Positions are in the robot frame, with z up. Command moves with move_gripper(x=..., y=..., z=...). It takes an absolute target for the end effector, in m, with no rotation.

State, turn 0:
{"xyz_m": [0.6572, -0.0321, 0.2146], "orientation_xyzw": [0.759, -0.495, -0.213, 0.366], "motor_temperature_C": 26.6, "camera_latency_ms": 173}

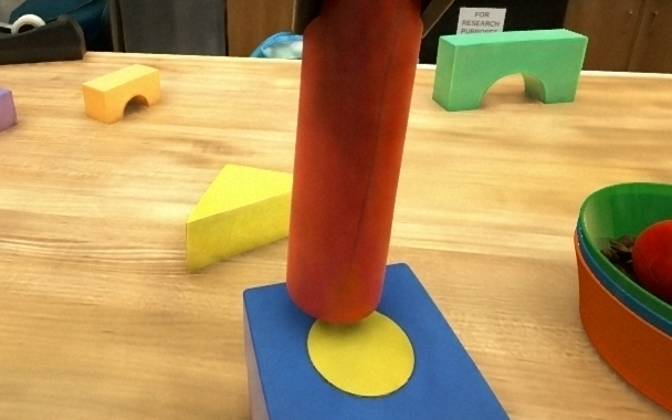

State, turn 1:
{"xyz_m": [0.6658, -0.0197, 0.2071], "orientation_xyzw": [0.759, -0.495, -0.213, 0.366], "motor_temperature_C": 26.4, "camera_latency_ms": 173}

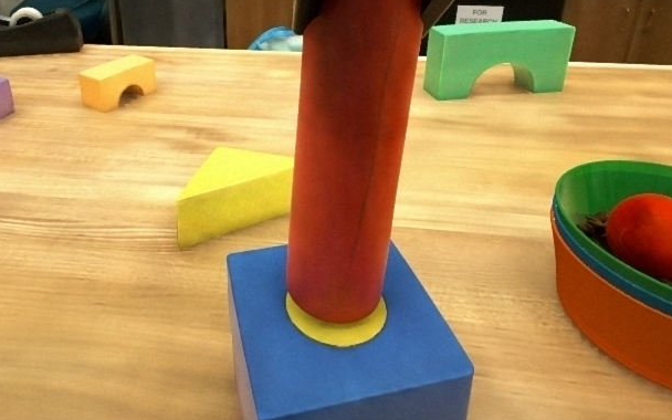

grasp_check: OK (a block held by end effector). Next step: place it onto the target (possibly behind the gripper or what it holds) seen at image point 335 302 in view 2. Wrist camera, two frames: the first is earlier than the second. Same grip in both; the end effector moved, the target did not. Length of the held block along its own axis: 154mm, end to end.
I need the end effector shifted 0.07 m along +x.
move_gripper(x=0.7358, y=-0.0197, z=0.2071)
